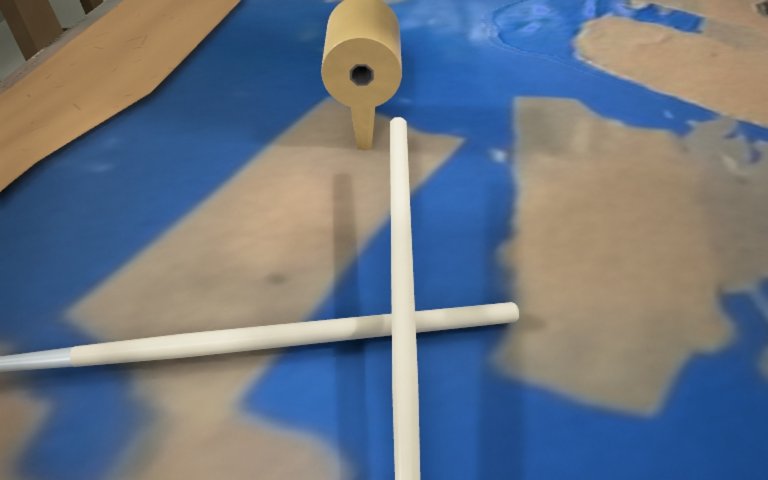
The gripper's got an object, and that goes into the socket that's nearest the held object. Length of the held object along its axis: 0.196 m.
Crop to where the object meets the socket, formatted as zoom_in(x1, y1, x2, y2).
zoom_in(340, 60, 480, 200)
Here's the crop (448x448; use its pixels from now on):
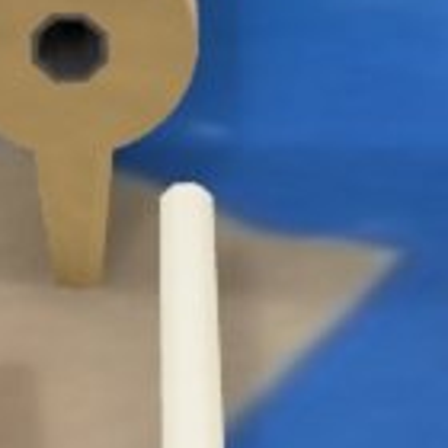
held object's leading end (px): [186, 198]
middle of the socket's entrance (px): [69, 48]
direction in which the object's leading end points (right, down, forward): [0.00, -0.79, 0.61]
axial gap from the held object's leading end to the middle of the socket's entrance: 19 mm
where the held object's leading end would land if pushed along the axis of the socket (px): [183, 110]
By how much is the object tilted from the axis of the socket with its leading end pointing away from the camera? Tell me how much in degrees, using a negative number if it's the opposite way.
-5.6
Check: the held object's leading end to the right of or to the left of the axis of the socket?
right
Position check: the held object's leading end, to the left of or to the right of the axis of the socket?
right
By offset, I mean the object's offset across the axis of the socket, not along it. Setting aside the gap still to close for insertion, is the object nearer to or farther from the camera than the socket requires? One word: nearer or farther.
farther
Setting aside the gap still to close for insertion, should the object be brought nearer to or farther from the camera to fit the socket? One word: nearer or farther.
nearer
